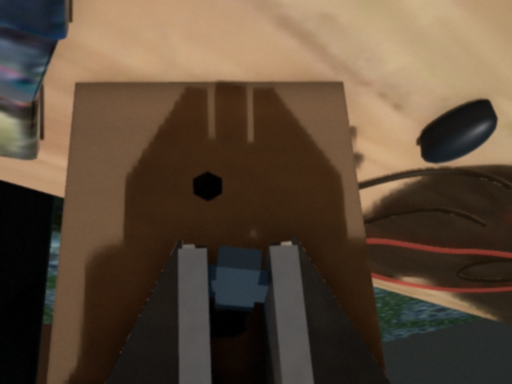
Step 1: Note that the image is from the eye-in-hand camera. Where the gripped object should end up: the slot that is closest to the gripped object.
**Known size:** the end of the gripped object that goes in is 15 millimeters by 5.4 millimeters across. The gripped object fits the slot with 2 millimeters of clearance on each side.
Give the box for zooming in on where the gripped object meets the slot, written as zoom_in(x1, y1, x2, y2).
zoom_in(140, 144, 380, 384)
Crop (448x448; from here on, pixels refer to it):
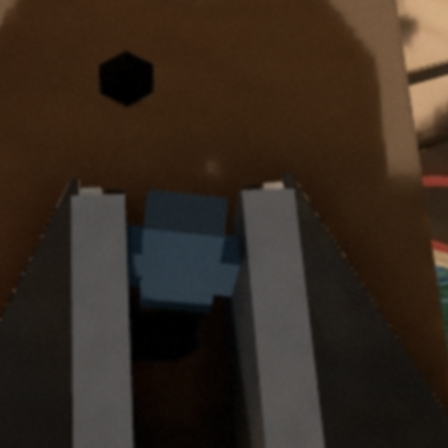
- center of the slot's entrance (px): (131, 326)
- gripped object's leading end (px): (176, 290)
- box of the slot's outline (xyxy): [60, 290, 203, 362]
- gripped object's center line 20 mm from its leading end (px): (184, 224)
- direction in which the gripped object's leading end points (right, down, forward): [-0.07, 0.53, 0.85]
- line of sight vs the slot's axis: 14°
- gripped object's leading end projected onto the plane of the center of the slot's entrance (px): (174, 308)
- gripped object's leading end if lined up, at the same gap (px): (132, 309)
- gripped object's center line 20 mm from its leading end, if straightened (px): (183, 240)
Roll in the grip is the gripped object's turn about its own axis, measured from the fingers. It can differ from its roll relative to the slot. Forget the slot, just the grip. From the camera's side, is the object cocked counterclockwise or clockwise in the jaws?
clockwise
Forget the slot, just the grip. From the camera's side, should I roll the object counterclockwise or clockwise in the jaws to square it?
counterclockwise
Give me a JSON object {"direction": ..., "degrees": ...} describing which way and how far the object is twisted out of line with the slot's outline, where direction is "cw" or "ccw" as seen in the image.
{"direction": "cw", "degrees": 8}
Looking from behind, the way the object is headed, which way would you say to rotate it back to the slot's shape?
Counterclockwise.
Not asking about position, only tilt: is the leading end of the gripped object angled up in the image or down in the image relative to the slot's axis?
down
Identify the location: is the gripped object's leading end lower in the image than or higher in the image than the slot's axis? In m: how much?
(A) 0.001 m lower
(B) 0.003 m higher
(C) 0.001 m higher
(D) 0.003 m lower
B
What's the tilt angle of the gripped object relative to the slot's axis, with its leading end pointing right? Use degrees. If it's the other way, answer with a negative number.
0
